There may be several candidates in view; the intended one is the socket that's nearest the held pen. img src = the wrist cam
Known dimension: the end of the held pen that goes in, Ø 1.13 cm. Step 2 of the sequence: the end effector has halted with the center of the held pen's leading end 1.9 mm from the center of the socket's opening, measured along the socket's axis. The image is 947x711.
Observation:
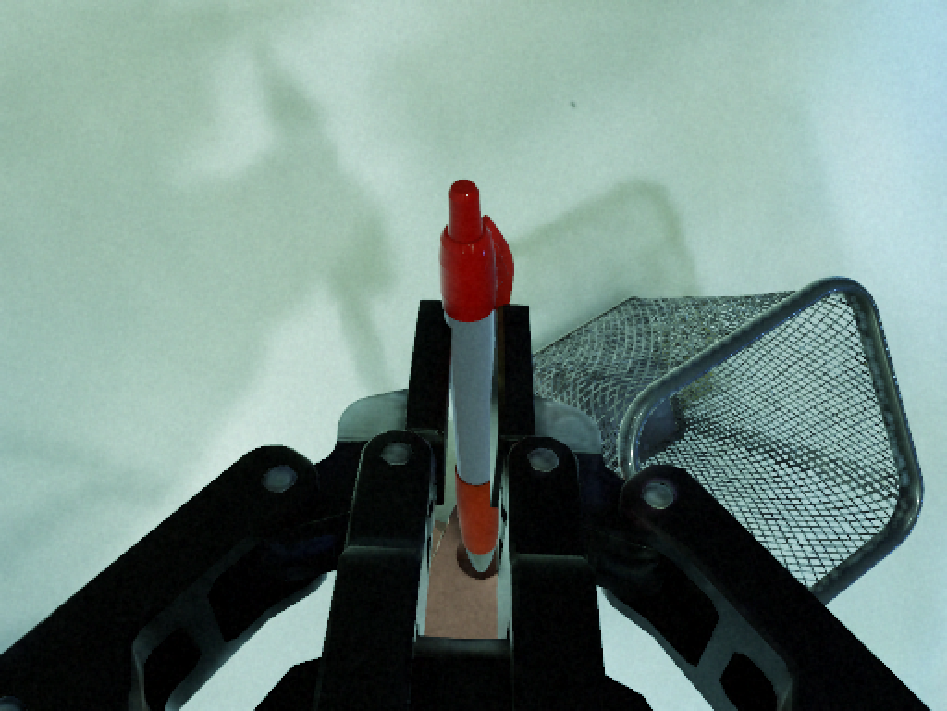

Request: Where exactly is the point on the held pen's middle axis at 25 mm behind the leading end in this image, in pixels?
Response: (479, 526)

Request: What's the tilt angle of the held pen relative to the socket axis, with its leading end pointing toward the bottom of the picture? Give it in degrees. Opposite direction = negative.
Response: 9

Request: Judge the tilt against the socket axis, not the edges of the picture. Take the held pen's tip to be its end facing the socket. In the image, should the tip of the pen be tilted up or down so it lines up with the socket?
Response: up

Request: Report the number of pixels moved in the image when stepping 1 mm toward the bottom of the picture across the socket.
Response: 3.2

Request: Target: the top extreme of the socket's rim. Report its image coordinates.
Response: (479, 531)

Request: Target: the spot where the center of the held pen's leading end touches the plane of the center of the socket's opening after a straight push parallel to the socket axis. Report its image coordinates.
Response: (480, 567)

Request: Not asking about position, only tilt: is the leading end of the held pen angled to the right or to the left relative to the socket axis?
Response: Right

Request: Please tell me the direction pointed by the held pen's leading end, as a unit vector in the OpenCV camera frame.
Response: [0.03, 0.65, 0.76]

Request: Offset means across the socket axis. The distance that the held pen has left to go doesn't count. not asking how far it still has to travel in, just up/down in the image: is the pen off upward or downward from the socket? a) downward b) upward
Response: a

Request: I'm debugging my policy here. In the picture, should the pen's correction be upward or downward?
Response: Upward

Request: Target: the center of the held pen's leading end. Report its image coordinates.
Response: (481, 565)

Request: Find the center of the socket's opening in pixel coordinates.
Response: (479, 555)

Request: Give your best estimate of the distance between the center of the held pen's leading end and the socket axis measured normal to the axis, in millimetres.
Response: 4
